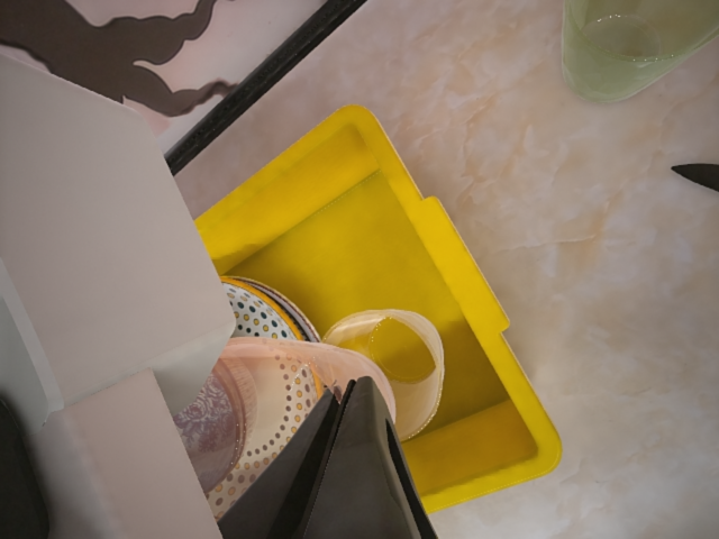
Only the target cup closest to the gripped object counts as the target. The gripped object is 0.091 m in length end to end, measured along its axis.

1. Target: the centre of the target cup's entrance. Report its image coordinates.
(374, 377)
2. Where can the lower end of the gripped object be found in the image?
(340, 406)
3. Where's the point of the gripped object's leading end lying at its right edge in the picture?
(396, 413)
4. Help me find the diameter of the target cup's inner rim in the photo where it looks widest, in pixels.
131 px
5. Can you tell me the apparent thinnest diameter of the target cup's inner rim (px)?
117 px
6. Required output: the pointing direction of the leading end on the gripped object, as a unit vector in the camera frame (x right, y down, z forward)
[0.31, 0.11, 0.95]
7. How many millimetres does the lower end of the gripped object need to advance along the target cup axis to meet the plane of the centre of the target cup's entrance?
38.9 mm
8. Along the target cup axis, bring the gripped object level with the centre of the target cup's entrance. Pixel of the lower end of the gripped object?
(363, 384)
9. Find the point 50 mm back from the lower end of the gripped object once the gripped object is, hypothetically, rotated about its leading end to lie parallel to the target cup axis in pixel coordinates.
(296, 448)
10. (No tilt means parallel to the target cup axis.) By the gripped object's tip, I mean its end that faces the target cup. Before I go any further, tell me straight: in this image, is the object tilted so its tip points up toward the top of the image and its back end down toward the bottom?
No
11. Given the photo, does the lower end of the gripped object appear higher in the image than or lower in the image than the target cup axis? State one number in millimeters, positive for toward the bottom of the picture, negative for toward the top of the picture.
5.2
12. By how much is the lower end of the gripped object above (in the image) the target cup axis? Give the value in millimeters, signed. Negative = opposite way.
-5.2
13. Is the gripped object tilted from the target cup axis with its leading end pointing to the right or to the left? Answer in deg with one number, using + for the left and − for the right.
1.3
